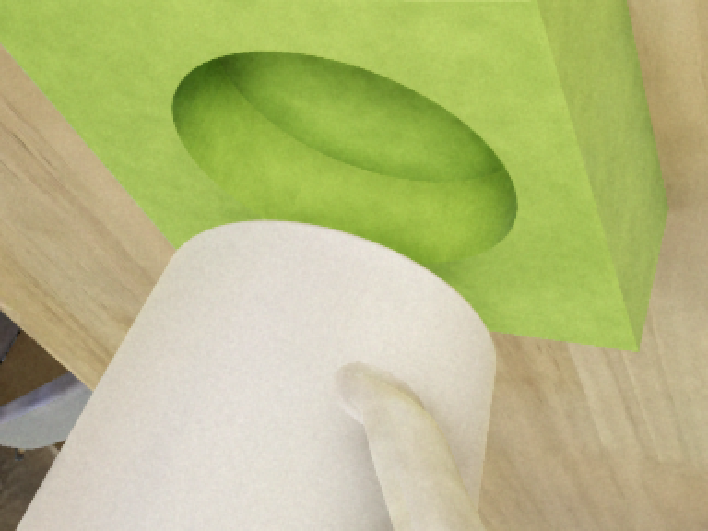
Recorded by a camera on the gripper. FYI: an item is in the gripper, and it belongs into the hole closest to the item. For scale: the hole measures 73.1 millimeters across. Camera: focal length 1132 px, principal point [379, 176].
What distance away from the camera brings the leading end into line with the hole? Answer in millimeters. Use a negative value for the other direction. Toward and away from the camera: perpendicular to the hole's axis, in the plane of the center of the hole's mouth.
-14
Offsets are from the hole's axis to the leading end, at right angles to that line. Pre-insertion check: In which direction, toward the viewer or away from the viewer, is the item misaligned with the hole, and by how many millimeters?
Away from the viewer, 14 mm
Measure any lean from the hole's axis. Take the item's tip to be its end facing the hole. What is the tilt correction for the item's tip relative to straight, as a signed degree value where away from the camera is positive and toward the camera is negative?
-8°
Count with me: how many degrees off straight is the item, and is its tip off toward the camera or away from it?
8 degrees, away from the camera.
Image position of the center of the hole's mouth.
[341, 168]
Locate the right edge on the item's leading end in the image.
[489, 380]
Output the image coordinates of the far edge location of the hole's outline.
[316, 242]
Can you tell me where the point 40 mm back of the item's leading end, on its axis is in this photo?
[266, 507]
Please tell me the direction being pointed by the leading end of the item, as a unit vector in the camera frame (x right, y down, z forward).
[0.26, -0.75, 0.61]
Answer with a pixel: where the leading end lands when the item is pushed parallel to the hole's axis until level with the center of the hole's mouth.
[370, 213]
